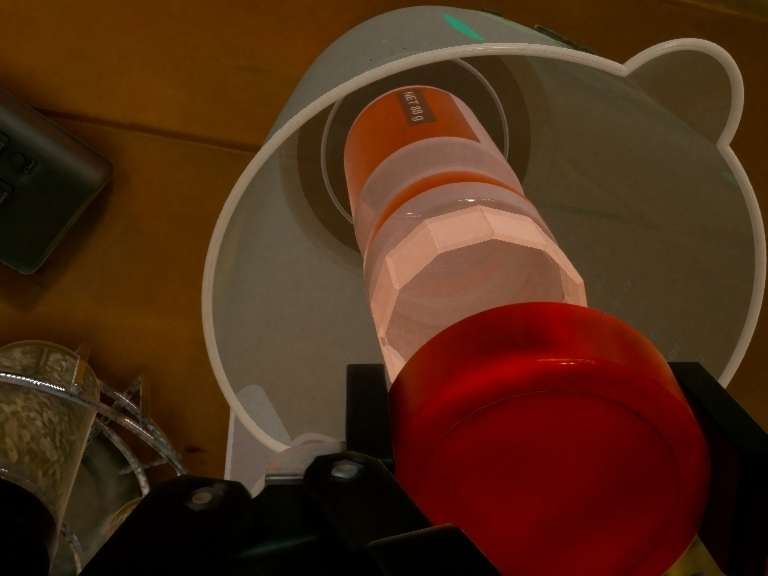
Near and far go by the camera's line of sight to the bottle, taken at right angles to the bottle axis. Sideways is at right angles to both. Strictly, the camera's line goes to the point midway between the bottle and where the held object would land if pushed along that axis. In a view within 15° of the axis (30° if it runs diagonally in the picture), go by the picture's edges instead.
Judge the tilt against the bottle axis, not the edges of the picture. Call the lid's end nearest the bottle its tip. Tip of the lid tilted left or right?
Right
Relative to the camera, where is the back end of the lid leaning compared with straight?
Toward the camera
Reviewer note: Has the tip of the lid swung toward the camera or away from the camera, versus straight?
The tip has swung 3° away from the camera.
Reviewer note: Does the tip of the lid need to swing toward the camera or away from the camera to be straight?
The tip needs to swing 3° toward the camera.
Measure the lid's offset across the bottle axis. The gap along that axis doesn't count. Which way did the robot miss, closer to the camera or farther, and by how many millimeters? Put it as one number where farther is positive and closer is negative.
-2.4 mm
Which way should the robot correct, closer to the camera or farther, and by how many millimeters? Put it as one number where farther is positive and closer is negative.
+2.4 mm
